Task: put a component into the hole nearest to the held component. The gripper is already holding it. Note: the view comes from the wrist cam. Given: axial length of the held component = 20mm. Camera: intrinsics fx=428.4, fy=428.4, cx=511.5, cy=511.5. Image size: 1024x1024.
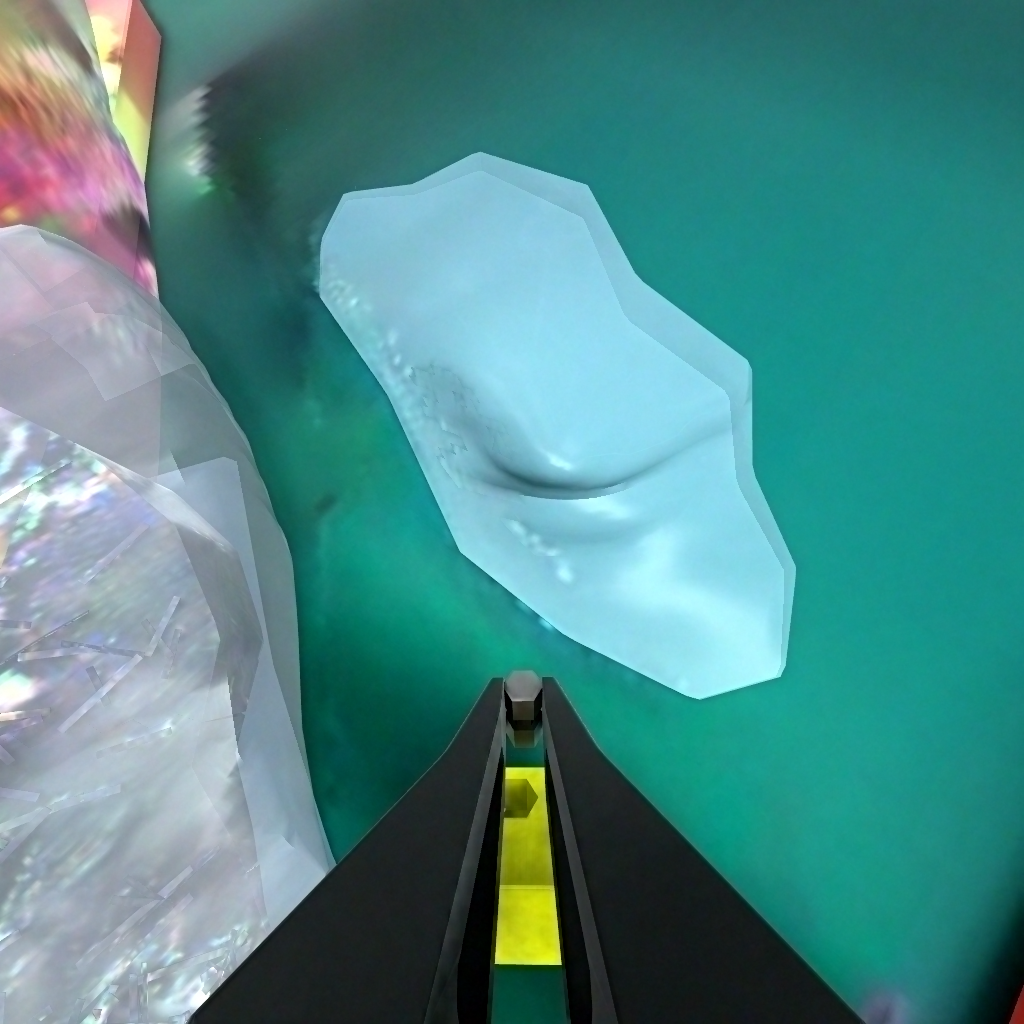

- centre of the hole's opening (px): (514, 797)
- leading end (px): (524, 732)
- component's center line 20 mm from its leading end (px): (522, 683)
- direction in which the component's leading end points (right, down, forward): [0.04, 0.86, 0.51]
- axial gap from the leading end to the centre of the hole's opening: 22.4 mm
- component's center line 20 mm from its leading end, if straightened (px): (522, 667)
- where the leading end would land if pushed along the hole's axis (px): (526, 798)

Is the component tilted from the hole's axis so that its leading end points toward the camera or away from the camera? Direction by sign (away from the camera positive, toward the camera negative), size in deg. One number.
15

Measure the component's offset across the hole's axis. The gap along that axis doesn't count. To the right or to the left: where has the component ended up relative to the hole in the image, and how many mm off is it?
To the right, 3.1 mm

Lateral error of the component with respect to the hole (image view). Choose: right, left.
Right
